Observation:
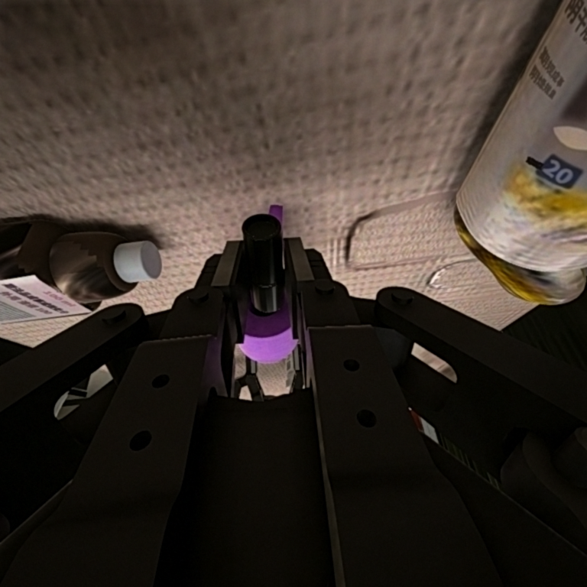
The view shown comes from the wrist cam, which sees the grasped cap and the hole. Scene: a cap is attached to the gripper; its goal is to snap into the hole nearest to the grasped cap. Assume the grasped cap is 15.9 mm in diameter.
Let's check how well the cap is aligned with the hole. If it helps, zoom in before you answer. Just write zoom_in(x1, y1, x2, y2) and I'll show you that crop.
zoom_in(210, 210, 350, 350)
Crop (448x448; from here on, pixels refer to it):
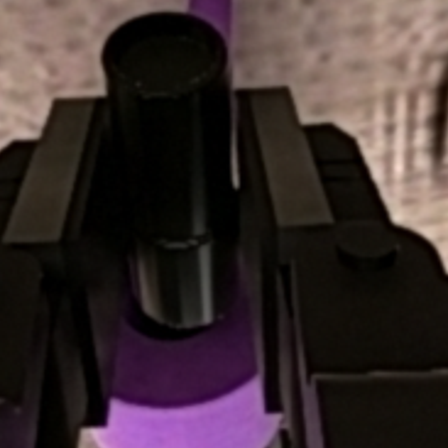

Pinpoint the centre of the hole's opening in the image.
[171, 289]

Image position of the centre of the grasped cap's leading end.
[187, 282]

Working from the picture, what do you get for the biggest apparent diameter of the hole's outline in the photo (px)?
113

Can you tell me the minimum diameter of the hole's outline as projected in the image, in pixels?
99

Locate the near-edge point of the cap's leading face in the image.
[193, 328]

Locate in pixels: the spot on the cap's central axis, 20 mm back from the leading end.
[178, 194]

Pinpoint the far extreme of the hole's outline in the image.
[165, 242]

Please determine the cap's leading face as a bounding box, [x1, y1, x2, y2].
[133, 239, 241, 328]

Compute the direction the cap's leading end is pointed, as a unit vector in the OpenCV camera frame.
[-0.02, 0.58, 0.82]

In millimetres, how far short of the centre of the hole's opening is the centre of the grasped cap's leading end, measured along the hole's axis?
1.5 mm

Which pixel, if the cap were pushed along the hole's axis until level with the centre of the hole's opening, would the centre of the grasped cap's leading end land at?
[188, 286]

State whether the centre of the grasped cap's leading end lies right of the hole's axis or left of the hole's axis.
Right

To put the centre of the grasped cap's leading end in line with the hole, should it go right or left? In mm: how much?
2.5 mm left

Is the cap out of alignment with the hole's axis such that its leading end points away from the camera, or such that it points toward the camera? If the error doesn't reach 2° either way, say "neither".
Toward
